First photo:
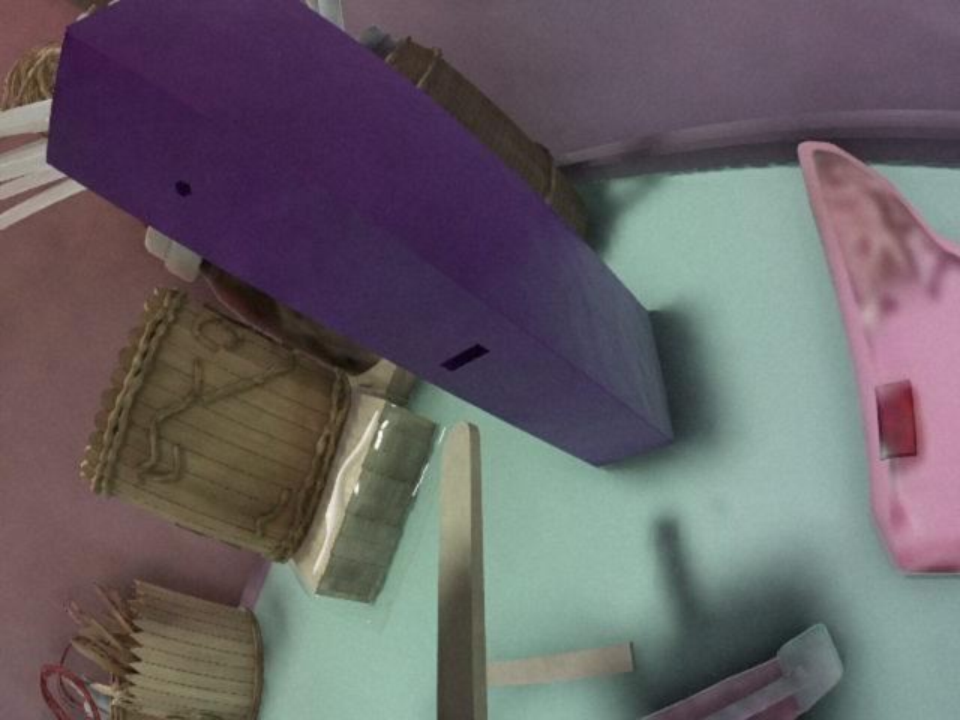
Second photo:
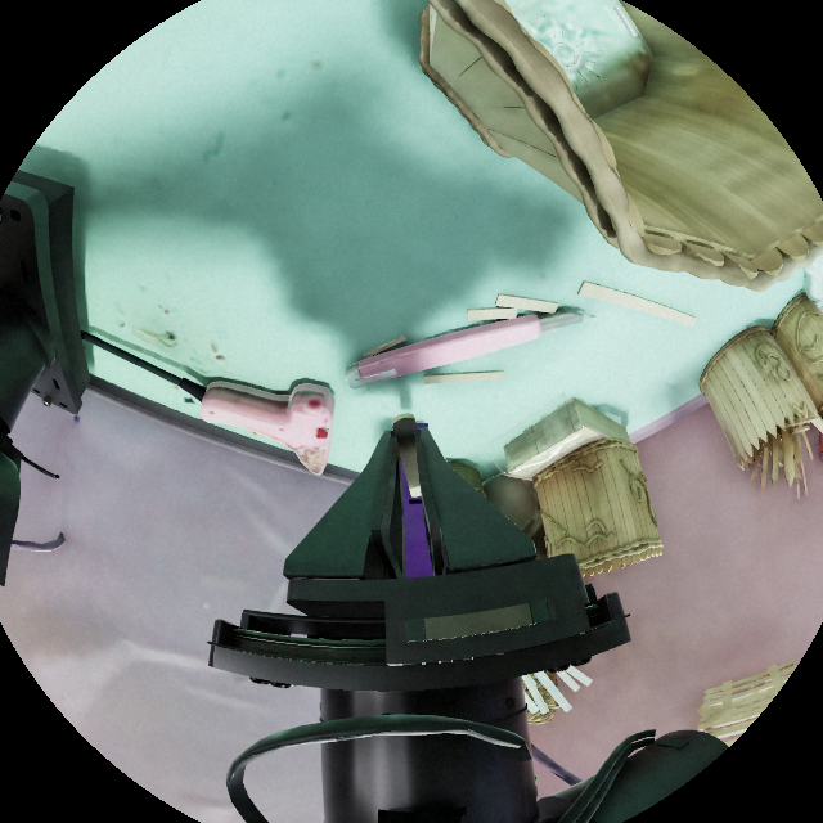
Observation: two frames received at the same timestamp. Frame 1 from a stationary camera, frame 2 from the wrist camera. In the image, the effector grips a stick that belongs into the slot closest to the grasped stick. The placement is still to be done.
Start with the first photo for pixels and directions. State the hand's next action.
Tilt the stick's rear end 3 deg to the left and 9 deg further from the camera, pivoting on its leading end. Twist it 13 deg clockwise, as seen from its rear end. Then push it straight in.
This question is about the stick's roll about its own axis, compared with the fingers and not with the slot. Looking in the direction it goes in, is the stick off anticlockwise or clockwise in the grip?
anticlockwise
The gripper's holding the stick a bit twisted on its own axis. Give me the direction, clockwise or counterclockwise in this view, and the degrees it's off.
Counterclockwise, 10°
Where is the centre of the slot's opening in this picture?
(464, 358)
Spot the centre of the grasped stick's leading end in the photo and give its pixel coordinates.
(460, 425)
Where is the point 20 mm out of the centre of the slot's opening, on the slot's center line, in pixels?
(456, 454)
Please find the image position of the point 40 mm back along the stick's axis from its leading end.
(460, 662)
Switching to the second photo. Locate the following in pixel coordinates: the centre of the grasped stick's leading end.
(418, 495)
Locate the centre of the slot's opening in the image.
(416, 501)
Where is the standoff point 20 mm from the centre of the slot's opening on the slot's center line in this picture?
(419, 492)
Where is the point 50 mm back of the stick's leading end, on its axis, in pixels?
(413, 471)
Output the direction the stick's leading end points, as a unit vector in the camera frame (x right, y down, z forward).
[0.07, 0.51, 0.86]
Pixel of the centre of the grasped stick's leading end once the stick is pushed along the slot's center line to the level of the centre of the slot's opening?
(416, 501)
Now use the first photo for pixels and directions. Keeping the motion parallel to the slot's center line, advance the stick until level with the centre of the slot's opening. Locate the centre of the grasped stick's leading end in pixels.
(465, 358)
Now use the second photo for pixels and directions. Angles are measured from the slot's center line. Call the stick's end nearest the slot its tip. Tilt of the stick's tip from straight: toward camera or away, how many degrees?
Away, 6°
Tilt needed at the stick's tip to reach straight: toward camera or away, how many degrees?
Toward, 6°
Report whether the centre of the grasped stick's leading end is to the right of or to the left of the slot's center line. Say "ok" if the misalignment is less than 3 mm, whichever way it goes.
ok
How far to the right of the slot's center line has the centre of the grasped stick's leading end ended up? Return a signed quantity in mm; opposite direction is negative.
0
